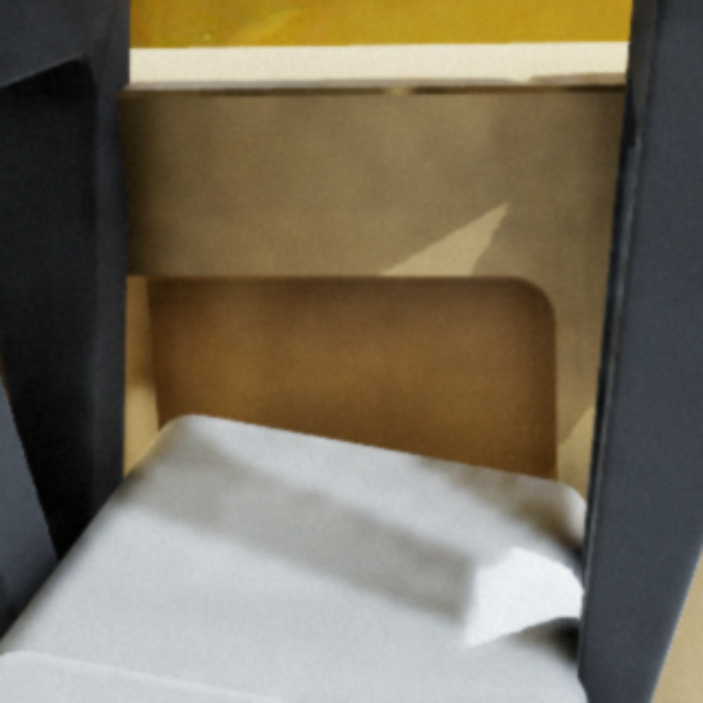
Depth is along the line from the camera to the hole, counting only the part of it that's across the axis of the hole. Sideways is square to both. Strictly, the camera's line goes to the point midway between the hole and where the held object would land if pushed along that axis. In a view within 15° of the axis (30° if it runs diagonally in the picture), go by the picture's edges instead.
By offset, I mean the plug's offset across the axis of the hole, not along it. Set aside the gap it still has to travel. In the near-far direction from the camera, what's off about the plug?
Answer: It's too far from the camera.

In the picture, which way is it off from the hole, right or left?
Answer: right

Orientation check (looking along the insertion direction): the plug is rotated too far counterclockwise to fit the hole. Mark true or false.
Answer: False

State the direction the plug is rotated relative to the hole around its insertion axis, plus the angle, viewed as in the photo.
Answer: clockwise, 11°
